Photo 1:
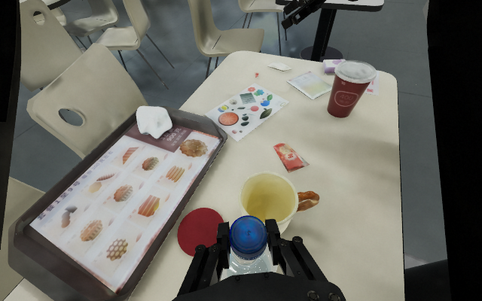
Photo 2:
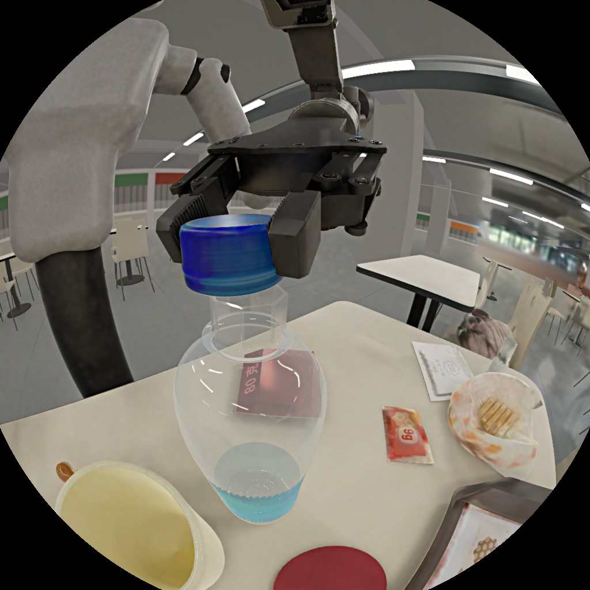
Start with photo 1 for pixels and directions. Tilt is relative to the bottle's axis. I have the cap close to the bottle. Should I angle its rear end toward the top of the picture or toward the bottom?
Bottom
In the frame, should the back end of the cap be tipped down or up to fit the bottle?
down
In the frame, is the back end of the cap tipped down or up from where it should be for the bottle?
up
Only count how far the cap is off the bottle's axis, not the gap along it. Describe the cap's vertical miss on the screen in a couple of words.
Too far up
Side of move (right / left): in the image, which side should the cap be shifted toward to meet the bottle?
Left
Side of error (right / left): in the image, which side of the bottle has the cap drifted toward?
Right
